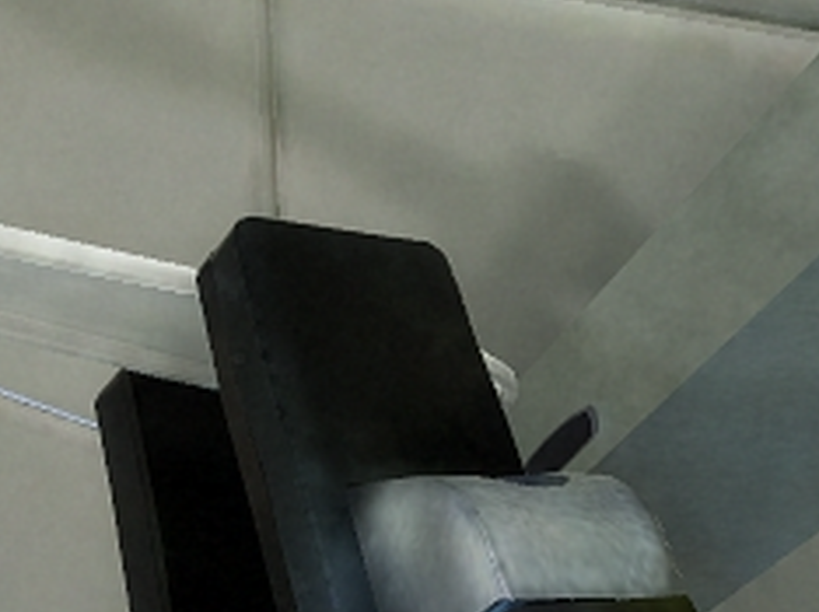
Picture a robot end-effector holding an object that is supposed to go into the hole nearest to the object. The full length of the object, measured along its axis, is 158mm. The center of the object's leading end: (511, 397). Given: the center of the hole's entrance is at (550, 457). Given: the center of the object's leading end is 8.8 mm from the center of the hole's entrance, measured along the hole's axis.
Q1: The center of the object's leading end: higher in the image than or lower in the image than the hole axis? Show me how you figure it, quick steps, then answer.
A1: Leading end at (511, 397), hole at (550, 457)
Gap along the axis ≈ 8.8 mm
Pushed straight in, it lands at (588, 413)
Its miss has a component of 50.7 px up in the image
Scale that way ≈ 10.09 px/mm
Offset = 50.7 / 10.09 = 5.0 mm
So: higher
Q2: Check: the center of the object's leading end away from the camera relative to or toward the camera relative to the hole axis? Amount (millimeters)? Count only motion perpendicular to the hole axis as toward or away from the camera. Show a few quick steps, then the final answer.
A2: Leading end at (511, 397), hole at (550, 457)
Gap along the axis ≈ 8.8 mm
Pushed straight in, it lands at (588, 413)
Its miss has a component of 29.6 px toward the camera
Scale that way ≈ 5.47 px/mm
Offset = 29.6 / 5.47 = 5.4 mm
So: 5.4 mm toward
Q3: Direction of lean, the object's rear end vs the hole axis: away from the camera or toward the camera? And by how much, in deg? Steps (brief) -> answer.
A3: If it were straight, the object would be seen about 60° from end-on
It's seen about 53° from end-on
Its rear end leans 60 - 53 = 7° toward the camera, so its leading end points away from the camera
So: 7° toward
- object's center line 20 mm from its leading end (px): (332, 358)
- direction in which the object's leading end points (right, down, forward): [0.85, 0.23, 0.48]
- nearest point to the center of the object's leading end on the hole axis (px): (474, 442)
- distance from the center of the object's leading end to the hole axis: 7.4 mm
